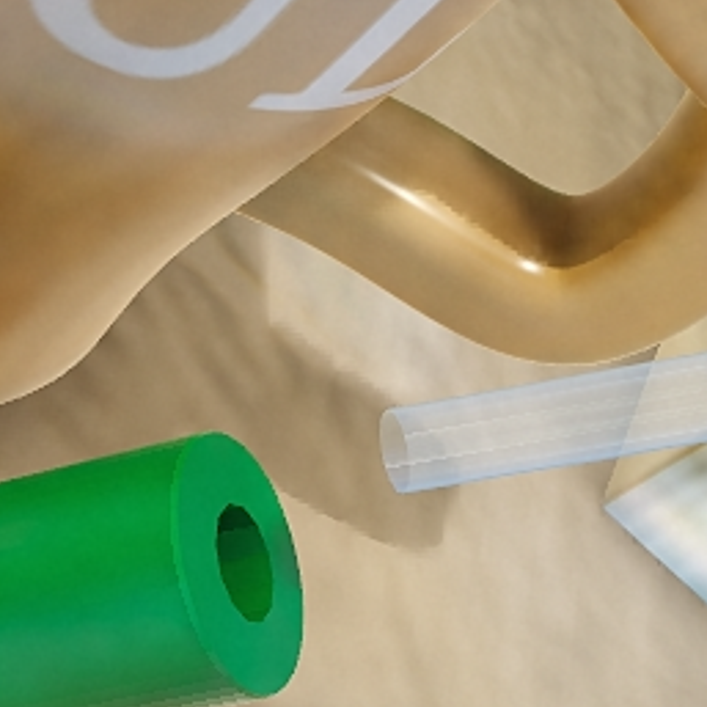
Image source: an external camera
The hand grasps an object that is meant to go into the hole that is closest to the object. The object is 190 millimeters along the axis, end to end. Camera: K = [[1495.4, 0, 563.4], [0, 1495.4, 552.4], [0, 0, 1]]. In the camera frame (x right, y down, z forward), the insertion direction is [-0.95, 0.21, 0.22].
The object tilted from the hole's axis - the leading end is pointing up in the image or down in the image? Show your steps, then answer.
Leading end at (394, 451)
20 mm back along its center line: (604, 415)
If it were straight, that would be at (601, 402)
The difference has a component of 12.7 px down in the image
At about 11.14 px/mm, that's 12.7 / 11.14 = 1.1 mm
Its tail end leans asin(1.1 / 20) = 3° that way, so its leading end points up in the image
Answer: up
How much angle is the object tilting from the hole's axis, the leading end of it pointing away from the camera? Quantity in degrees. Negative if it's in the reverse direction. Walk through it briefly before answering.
If it were straight, the object would be seen about 72° from end-on
It's seen about 72° from end-on
Its tail end leans 72 - 72 = 0°
Answer: 0
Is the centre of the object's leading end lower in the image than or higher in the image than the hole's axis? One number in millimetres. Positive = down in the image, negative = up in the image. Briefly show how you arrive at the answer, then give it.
Leading end at (394, 451), hole at (245, 563)
Gap along the axis ≈ 17.9 mm
Pushed straight in, it lands at (220, 492)
Its miss has a component of 74.4 px up in the image
Scale that way ≈ 10.42 px/mm
Offset = 74.4 / 10.42 = 7.1 mm
Answer: -7.1
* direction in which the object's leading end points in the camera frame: [-0.97, 0.15, 0.21]
